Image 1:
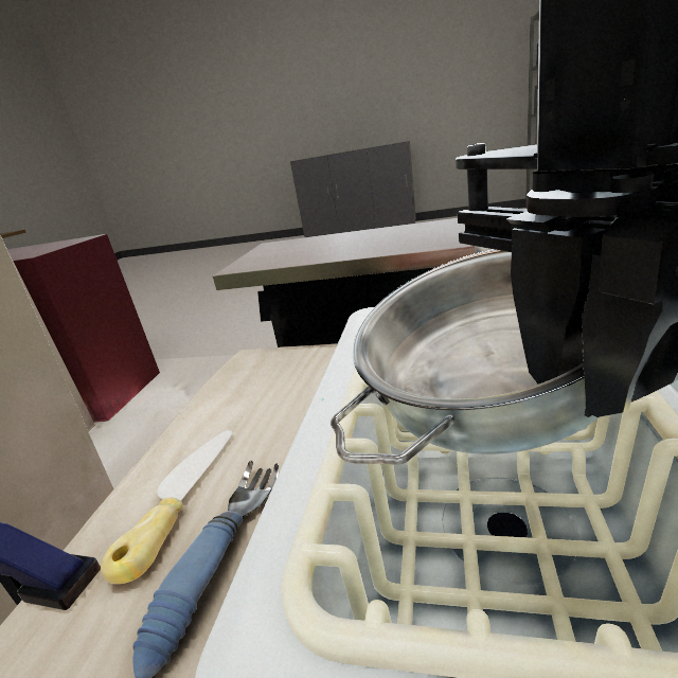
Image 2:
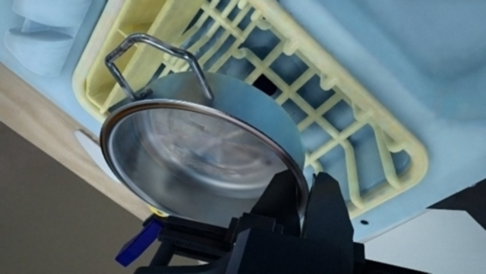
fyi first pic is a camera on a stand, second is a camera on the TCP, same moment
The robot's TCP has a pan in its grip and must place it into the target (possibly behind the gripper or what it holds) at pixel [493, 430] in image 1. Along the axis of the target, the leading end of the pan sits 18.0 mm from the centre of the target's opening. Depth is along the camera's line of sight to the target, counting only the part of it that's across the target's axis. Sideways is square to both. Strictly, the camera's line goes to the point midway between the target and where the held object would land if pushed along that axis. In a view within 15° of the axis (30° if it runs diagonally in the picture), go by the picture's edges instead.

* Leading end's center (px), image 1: (495,371)
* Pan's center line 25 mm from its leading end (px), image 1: (481,320)
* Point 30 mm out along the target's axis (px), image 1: (493,363)
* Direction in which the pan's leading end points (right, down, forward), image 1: [0.38, 0.79, 0.48]
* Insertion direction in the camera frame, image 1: [0.16, 0.90, 0.41]
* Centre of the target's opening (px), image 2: (246,140)
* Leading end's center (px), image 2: (220,137)
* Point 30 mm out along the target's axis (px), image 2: (232,171)
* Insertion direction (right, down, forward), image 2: [0.25, -0.52, 0.81]
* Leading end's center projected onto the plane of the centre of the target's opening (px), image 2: (229,121)
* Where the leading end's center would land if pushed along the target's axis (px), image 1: (495,408)
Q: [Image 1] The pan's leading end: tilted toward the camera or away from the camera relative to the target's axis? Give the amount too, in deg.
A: Away, 10.1°
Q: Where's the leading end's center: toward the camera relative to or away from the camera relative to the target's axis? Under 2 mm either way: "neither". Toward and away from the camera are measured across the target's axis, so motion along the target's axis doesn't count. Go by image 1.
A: Away
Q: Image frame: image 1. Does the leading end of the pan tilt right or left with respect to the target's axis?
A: Right
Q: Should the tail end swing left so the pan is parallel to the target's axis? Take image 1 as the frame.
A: No
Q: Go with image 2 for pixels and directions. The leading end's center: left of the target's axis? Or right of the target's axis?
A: Left
